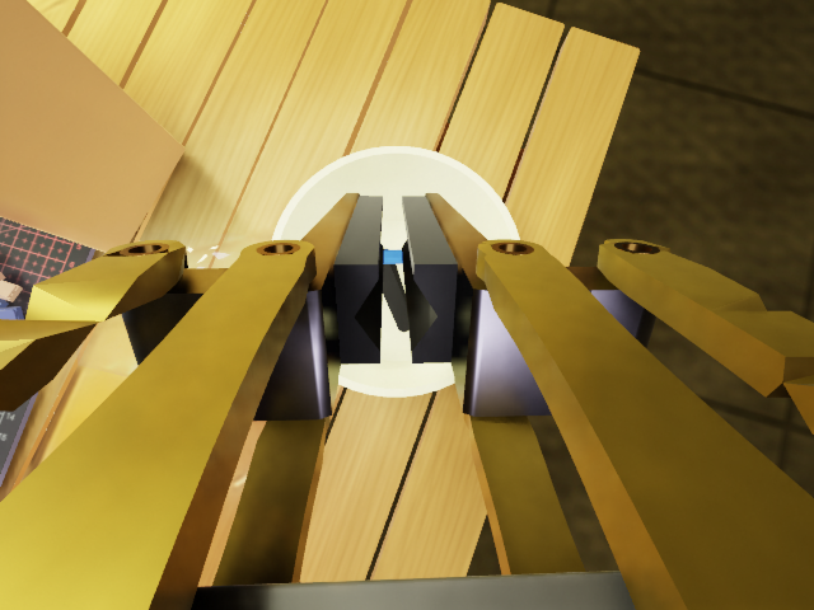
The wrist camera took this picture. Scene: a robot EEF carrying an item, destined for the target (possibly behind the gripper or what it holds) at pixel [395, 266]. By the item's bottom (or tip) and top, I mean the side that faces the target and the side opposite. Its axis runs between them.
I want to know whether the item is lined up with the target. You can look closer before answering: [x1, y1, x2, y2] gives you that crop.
[100, 50, 560, 510]
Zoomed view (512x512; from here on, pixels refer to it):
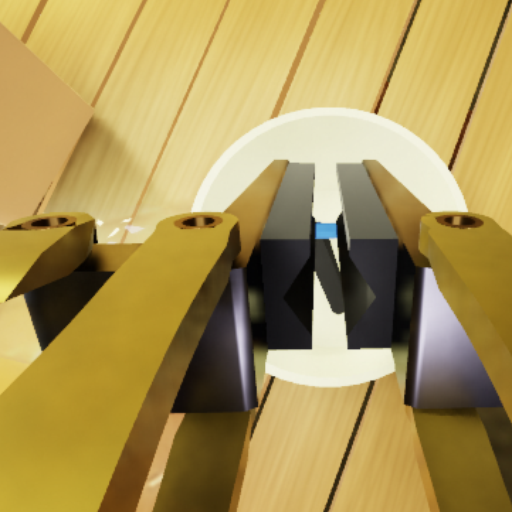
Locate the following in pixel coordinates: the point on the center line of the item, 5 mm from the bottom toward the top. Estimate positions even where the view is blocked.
(326, 228)
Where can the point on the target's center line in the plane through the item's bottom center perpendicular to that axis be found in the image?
(328, 233)
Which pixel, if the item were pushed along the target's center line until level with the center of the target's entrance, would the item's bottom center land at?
(327, 240)
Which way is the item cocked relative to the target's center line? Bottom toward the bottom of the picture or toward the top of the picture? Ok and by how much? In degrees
0 degrees
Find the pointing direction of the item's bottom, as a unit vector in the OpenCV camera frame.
[-0.04, 0.13, 0.99]
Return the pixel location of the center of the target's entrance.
(329, 241)
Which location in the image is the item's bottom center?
(326, 232)
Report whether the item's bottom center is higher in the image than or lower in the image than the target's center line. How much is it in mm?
0.4 mm higher
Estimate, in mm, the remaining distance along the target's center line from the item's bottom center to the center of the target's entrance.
Unclear when looking along the axis: about 7 to 23 mm. A look from the side would settle it.
